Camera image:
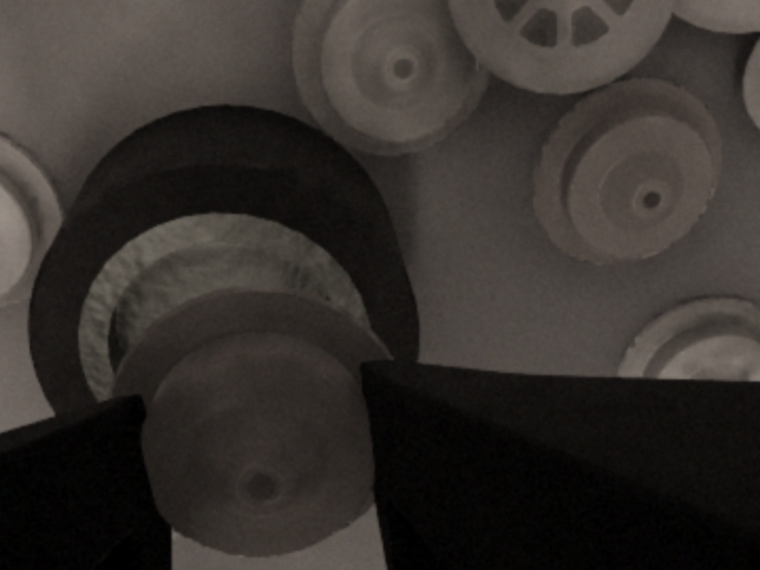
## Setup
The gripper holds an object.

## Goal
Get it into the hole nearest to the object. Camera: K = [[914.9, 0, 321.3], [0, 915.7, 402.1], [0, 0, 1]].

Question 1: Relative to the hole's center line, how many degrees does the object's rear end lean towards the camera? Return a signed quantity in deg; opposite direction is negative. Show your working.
Leading end at (259, 422)
10 mm back along its center line: (260, 477)
If it were straight, that would be at (257, 486)
The difference has a component of 8.7 px closer to the camera
At about 9.37 px/mm, that's 8.7 / 9.37 = 0.9 mm
Its rear end leans asin(0.9 / 10) = 5° that way, so its leading end points farther from the camera
Final answer: 5
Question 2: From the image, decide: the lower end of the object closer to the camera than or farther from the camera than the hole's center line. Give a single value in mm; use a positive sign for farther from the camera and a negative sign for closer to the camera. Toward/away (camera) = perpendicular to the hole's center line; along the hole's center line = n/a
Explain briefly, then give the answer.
Leading end at (259, 422), hole at (226, 352)
Gap along the axis ≈ 33.9 mm
Pushed straight in, it lands at (262, 276)
Its miss has a component of 78.5 px closer to the camera
Scale that way ≈ 6.93 px/mm
Offset = 78.5 / 6.93 = 11.3 mm
Final answer: -11.3
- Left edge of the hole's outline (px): (107, 345)
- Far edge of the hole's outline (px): (221, 448)
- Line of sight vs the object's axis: 28 deg
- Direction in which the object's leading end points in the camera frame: [-0.07, -0.45, 0.89]
